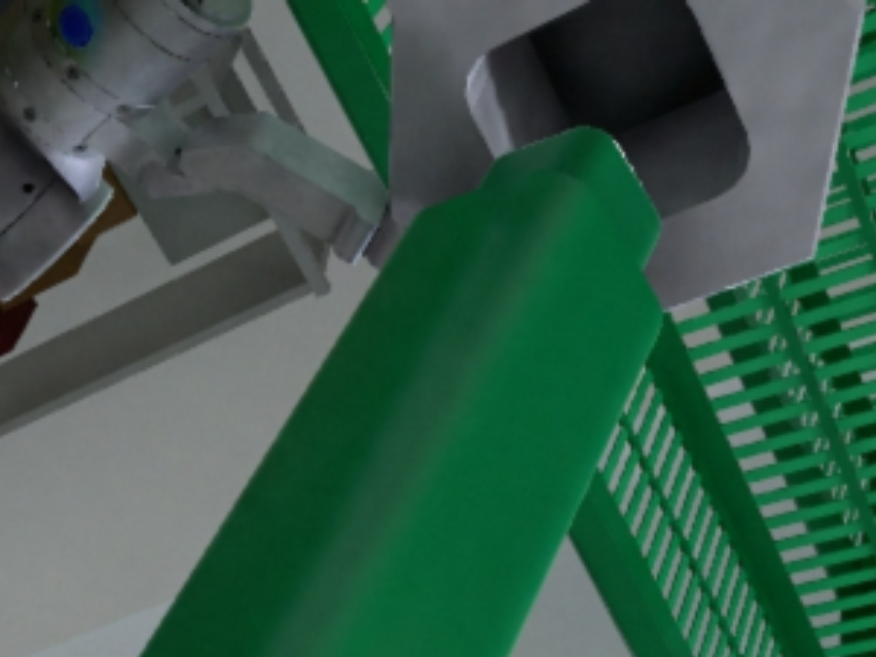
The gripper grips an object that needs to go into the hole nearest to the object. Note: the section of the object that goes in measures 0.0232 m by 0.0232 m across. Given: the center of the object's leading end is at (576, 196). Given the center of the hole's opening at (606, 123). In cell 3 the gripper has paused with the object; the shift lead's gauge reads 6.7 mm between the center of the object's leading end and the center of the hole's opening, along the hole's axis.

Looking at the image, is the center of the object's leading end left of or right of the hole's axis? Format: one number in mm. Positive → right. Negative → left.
-0.9
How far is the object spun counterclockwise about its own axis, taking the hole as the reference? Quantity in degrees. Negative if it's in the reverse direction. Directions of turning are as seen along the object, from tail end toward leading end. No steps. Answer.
2
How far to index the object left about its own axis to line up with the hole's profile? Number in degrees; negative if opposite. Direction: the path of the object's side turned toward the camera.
-2
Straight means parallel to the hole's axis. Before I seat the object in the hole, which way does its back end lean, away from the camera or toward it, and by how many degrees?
Away from the camera, by 14 degrees.
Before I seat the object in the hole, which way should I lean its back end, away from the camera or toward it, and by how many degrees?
Toward the camera, by 14 degrees.
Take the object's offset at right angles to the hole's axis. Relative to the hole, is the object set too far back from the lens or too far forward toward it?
Too far back from the lens, 6.0 mm.
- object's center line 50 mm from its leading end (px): (401, 519)
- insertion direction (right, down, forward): [0.28, -0.61, 0.74]
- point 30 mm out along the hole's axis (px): (570, 249)
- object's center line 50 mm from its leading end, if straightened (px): (502, 450)
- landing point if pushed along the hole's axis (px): (584, 170)
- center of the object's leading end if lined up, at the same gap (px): (599, 148)
